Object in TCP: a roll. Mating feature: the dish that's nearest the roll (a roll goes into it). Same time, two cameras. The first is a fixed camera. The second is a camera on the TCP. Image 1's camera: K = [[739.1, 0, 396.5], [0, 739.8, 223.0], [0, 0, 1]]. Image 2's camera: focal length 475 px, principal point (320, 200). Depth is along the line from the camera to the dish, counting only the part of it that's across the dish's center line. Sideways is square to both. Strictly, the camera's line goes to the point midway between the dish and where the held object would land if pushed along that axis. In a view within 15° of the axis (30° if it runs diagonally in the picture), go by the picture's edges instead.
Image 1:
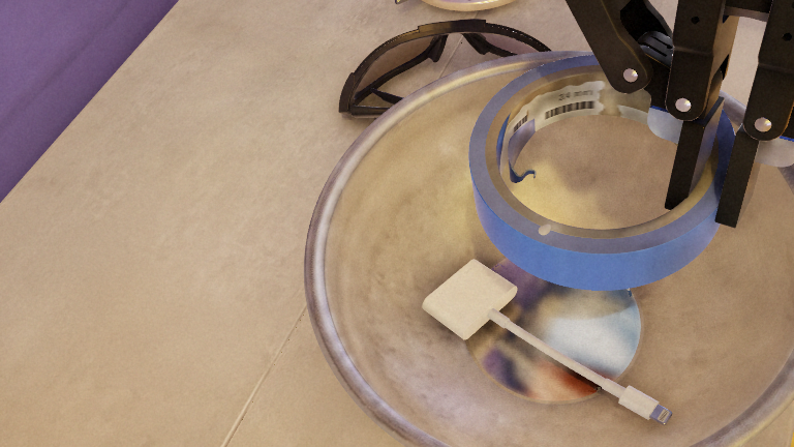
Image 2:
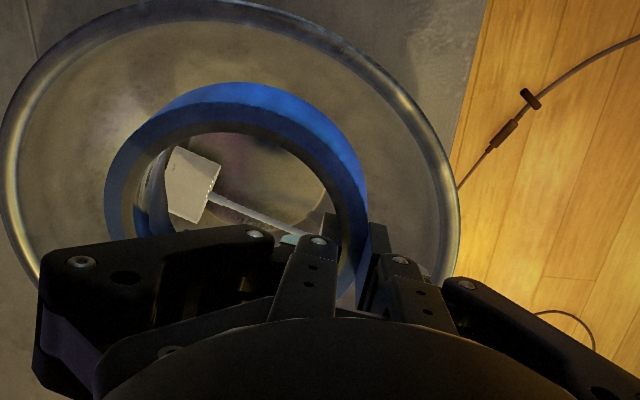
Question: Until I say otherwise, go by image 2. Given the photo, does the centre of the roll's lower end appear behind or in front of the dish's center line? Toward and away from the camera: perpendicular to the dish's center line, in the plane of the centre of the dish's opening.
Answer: in front
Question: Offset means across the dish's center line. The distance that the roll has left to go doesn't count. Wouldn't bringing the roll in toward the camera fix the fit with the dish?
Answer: No
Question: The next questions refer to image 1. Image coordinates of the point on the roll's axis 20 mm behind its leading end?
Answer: (597, 152)
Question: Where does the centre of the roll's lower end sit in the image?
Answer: (595, 185)
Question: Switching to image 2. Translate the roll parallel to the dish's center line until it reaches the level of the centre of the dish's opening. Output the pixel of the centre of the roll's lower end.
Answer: (249, 198)
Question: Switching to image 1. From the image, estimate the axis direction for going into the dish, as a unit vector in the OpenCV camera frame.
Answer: [0.18, 0.57, 0.80]
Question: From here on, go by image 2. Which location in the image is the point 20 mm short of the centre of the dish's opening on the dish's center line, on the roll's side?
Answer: (214, 274)
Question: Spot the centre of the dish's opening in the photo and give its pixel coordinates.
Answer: (225, 245)
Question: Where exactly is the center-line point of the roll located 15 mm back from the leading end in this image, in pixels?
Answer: (240, 218)
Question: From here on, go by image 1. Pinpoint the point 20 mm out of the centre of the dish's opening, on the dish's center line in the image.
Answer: (550, 198)
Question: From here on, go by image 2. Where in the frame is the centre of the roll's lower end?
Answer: (248, 199)
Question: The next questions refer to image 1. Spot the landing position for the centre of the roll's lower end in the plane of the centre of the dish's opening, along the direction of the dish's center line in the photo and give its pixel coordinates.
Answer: (595, 187)
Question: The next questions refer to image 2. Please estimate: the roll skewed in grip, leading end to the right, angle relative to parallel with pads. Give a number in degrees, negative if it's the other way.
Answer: -4
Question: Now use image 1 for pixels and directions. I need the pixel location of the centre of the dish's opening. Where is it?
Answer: (550, 229)
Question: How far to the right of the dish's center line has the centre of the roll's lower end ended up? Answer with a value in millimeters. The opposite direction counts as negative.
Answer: 17
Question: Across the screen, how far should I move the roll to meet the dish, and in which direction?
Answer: 17 mm to the left
